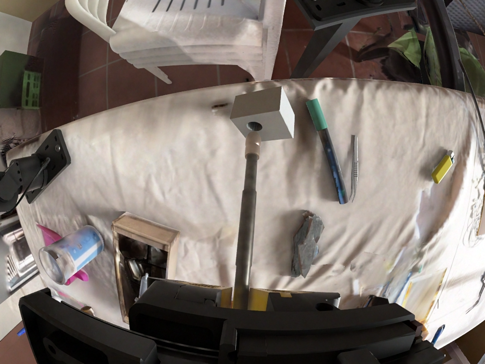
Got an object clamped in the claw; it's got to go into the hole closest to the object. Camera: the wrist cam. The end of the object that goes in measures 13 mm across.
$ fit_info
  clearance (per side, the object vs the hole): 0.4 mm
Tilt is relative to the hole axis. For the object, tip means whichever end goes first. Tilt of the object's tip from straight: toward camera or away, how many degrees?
Away, 11.0°

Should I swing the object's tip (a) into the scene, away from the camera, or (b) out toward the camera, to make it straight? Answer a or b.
b
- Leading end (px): x=253, y=134
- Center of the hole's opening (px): x=254, y=126
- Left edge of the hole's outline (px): x=246, y=125
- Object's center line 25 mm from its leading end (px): x=252, y=156
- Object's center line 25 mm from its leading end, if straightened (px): x=249, y=159
